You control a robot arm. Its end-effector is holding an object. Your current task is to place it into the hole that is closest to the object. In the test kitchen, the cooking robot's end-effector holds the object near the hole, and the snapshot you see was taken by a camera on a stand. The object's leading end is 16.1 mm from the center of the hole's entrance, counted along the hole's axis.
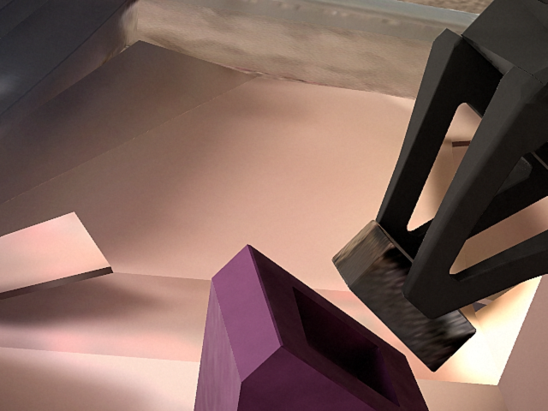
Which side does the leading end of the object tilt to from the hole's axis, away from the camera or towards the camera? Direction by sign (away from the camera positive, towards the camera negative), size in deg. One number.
-11
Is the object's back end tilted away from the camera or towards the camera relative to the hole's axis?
away
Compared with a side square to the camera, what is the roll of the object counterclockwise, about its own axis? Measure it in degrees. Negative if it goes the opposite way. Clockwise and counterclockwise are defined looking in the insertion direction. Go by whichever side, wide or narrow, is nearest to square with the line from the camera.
+27
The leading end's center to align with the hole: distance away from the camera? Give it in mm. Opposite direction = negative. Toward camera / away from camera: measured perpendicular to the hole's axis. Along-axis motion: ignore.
+1
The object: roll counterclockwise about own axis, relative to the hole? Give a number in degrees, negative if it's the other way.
-11
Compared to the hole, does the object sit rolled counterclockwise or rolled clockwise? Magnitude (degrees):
11° clockwise
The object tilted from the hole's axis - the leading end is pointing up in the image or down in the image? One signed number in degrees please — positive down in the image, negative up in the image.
+1
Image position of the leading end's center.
(380,315)
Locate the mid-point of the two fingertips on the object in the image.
(395,285)
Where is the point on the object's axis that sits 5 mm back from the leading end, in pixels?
(391,305)
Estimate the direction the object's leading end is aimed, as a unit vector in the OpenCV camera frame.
[-0.72, 0.69, 0.08]
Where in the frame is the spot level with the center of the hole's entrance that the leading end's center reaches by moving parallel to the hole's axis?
(345,347)
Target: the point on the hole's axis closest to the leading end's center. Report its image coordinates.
(380,314)
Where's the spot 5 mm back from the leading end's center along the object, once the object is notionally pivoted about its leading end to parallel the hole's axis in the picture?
(391,306)
